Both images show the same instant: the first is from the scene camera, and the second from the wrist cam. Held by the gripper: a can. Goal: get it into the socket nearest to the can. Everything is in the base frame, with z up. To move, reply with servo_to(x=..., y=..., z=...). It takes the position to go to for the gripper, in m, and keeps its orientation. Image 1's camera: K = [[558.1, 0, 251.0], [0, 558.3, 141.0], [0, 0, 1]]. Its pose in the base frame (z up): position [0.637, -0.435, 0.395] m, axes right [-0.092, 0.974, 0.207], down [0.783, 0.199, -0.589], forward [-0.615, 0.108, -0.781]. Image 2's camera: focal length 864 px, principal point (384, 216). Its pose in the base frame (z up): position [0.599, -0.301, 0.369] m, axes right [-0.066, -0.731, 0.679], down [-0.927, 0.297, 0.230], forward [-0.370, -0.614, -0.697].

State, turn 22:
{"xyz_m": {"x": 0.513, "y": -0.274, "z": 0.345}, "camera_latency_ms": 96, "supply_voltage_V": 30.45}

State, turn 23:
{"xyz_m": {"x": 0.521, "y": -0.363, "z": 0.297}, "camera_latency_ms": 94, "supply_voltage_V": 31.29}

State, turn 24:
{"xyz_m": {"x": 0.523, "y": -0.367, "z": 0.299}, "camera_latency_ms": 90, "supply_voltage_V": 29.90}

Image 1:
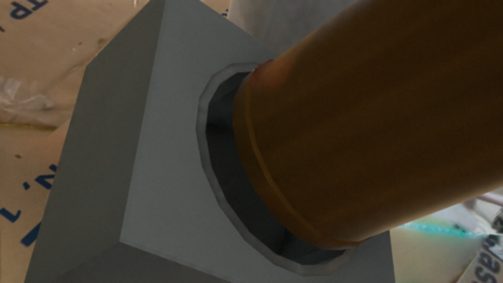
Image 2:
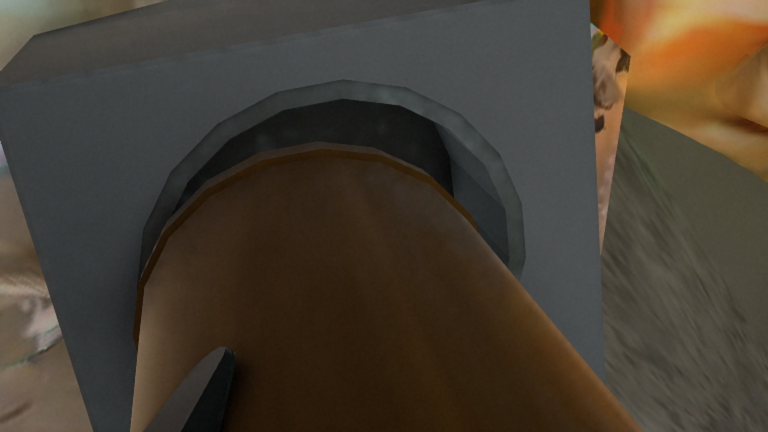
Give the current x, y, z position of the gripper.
{"x": 0.523, "y": -0.367, "z": 0.299}
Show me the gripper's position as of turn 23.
{"x": 0.521, "y": -0.363, "z": 0.297}
